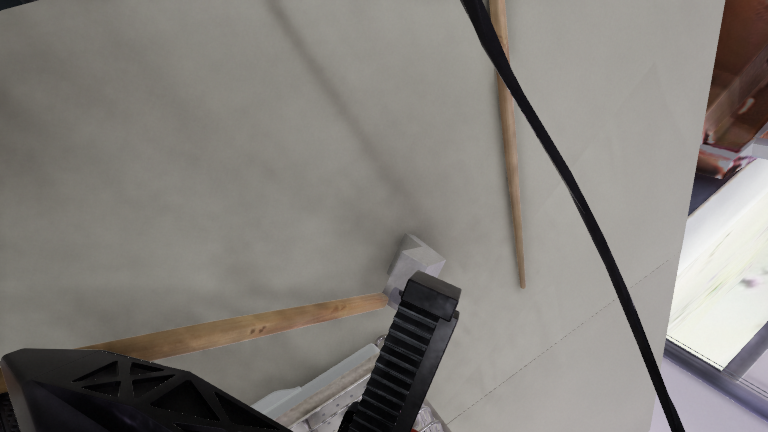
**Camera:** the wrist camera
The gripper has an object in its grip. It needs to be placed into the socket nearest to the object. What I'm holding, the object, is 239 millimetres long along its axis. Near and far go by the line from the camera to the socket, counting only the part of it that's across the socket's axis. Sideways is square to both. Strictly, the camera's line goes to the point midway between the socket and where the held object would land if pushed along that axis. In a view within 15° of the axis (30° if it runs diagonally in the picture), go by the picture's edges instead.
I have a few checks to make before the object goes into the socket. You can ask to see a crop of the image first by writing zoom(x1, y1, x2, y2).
zoom(320, 260, 420, 360)
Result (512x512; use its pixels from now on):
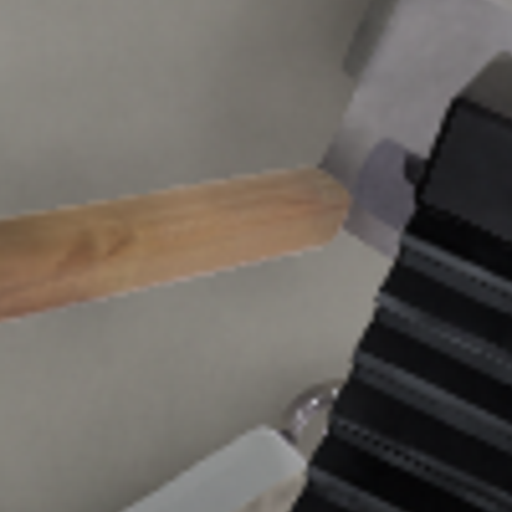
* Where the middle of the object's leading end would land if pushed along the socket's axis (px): (328, 202)
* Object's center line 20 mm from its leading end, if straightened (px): (241, 242)
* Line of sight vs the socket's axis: 25°
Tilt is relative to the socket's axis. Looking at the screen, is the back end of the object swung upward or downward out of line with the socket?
upward
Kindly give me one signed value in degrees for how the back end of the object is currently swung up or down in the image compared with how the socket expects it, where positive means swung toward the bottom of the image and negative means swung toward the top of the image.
-7°
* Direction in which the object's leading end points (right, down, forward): [0.55, 0.06, 0.83]
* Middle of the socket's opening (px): (395, 186)
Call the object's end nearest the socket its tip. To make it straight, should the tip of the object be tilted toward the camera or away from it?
The tip should be tilted 7° away from the camera.
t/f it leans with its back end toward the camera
false
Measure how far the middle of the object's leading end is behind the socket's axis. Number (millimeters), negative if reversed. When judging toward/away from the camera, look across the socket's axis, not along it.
8
